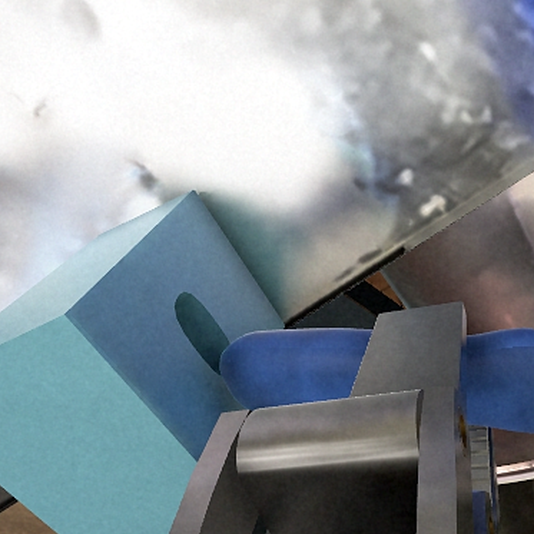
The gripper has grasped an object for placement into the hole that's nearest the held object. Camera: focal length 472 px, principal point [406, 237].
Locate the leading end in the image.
[231, 374]
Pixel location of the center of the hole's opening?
[207, 335]
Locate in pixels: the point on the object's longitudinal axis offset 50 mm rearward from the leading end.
[362, 377]
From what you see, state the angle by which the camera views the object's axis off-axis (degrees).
47°
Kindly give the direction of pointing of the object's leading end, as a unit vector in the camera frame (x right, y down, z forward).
[-0.92, 0.09, 0.38]
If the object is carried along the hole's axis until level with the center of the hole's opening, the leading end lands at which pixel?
[220, 379]
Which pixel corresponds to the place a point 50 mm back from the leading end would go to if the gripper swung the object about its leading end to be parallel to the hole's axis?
[364, 313]
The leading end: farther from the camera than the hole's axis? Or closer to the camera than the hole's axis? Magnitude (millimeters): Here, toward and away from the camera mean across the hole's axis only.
Closer, 3.3 mm
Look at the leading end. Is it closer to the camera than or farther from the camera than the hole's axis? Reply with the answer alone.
Closer
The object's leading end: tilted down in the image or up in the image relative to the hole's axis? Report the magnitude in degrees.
Up, 19°
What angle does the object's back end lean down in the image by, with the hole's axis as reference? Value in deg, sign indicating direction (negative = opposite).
+19
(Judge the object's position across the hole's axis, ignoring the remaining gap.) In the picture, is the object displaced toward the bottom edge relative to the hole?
Yes
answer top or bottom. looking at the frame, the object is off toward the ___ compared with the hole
bottom
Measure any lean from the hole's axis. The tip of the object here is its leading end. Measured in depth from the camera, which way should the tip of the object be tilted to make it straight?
Toward the camera
